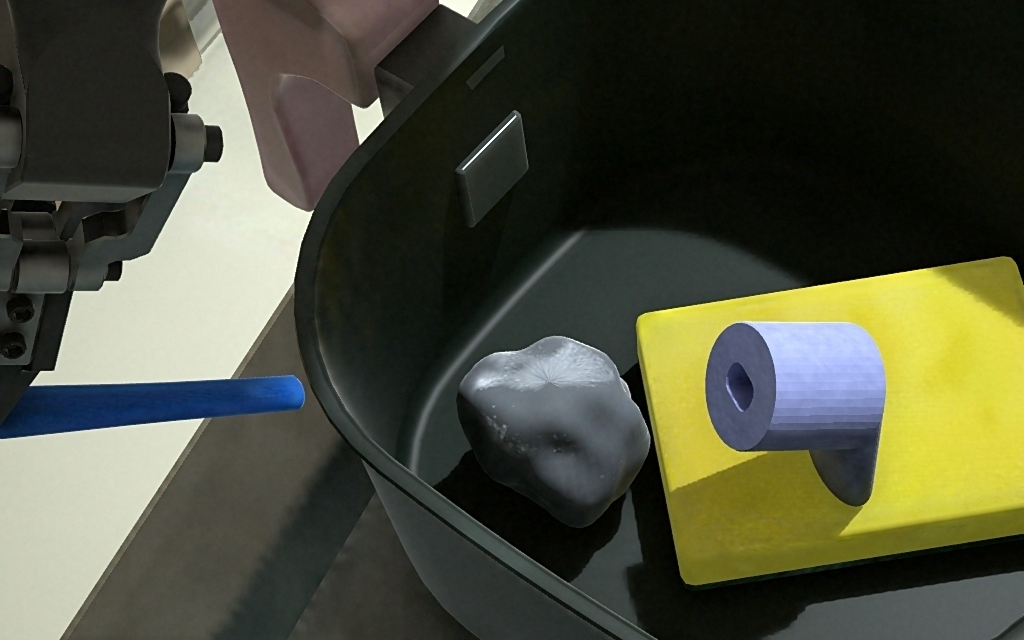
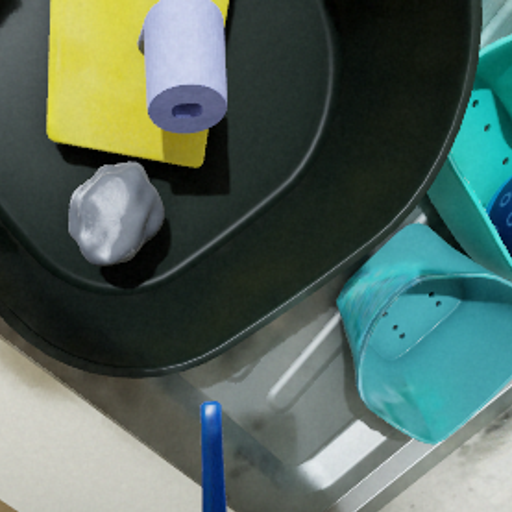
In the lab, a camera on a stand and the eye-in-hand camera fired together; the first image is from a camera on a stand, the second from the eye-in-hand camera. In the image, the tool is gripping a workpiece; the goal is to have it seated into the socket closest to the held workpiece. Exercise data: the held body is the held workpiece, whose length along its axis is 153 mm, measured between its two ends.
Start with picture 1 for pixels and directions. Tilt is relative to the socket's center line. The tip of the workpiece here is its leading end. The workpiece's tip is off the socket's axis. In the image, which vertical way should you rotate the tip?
Down
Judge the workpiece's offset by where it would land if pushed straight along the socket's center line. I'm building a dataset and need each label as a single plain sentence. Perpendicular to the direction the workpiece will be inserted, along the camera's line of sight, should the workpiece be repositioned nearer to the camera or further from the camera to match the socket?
It should be repositioned further from the camera.
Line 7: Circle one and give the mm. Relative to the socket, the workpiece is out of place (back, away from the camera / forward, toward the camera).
Forward, toward the camera, 5.6 mm
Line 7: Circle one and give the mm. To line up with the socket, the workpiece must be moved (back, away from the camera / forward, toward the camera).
Back, away from the camera, 5.6 mm
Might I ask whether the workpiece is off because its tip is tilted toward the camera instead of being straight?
Yes
